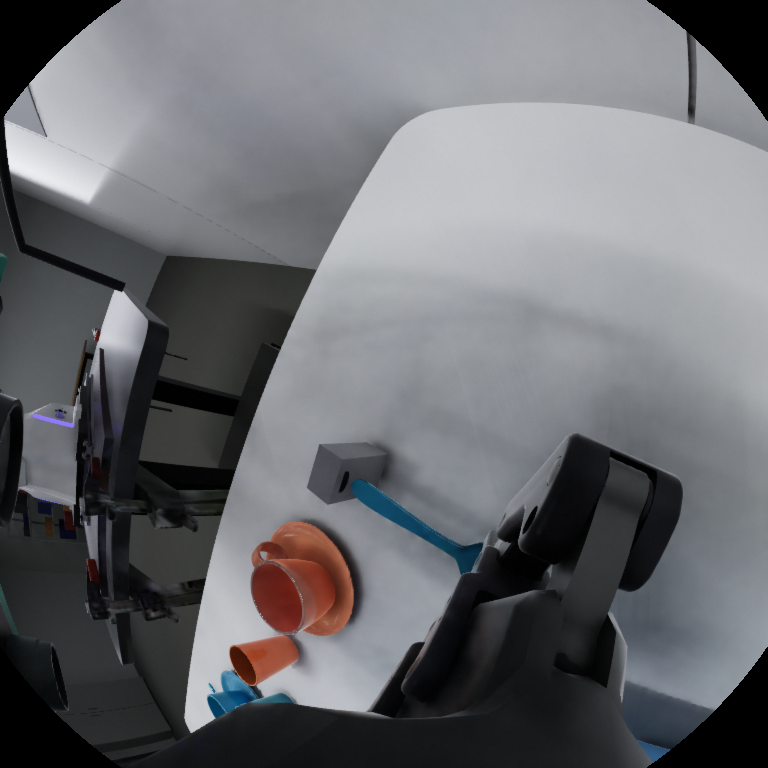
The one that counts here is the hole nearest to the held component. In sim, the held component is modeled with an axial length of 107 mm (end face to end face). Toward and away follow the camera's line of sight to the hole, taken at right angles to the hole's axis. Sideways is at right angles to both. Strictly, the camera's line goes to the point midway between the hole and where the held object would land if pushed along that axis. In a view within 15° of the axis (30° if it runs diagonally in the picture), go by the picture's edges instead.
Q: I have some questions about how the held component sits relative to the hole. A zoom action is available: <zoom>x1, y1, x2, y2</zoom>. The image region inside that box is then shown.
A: <zoom>320, 440, 420, 540</zoom>
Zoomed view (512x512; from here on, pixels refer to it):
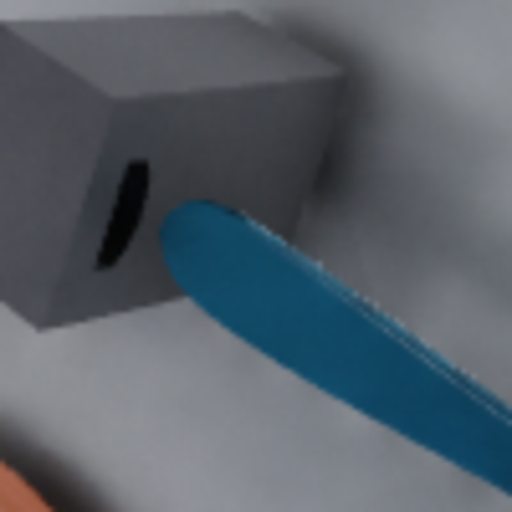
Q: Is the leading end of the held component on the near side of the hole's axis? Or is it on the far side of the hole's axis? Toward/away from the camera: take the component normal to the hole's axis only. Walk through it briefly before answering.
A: Leading end at [168, 222], hole at [126, 215]
Gap along the axis ≈ 3.6 mm
Pushed straight in, it lands at [146, 207]
Its miss has a component of 11.9 px to the far side
Scale that way ≈ 4.79 px/mm
Offset = 11.9 / 4.79 = 2.5 mm
=> Far side
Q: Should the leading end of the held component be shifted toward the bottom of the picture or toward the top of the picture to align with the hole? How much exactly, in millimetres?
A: 2.1 mm down
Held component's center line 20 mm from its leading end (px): [302, 309]
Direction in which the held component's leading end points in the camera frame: [-0.76, -0.31, 0.56]
